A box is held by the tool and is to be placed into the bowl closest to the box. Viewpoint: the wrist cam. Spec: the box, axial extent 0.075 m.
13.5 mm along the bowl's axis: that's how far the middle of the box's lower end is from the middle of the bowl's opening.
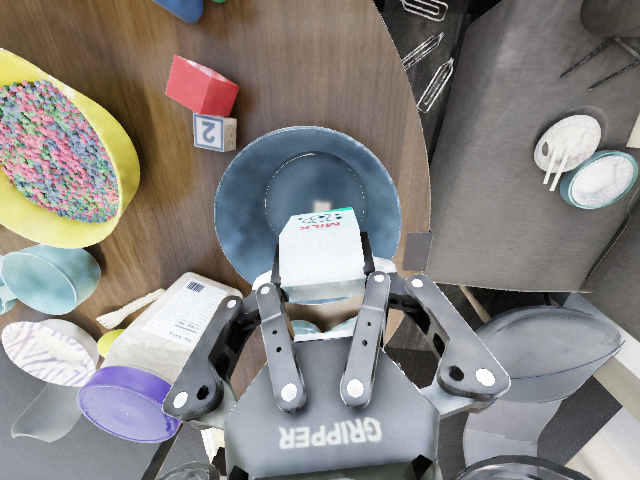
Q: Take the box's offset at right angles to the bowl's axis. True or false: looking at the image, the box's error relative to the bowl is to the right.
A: True
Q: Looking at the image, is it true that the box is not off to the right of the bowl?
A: No
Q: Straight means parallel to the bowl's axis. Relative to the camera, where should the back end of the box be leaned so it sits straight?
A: Away from the camera
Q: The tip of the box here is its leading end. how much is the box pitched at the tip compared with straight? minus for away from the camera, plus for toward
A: -6°
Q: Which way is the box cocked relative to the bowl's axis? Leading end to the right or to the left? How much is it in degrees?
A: 0°
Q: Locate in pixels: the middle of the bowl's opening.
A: [305, 230]
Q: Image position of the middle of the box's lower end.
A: [325, 239]
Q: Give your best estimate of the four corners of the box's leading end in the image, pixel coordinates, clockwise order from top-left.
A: [290, 215], [351, 206], [358, 261], [302, 268]
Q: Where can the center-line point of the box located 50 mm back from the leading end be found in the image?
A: [323, 264]
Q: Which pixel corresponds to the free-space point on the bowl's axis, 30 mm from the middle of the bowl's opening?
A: [300, 244]
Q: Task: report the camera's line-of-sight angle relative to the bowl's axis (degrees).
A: 25°
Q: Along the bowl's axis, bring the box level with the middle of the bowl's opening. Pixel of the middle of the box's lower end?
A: [326, 232]
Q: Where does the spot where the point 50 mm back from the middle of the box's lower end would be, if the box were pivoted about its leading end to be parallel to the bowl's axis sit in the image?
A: [321, 269]
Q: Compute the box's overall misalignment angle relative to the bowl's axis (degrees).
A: 6°
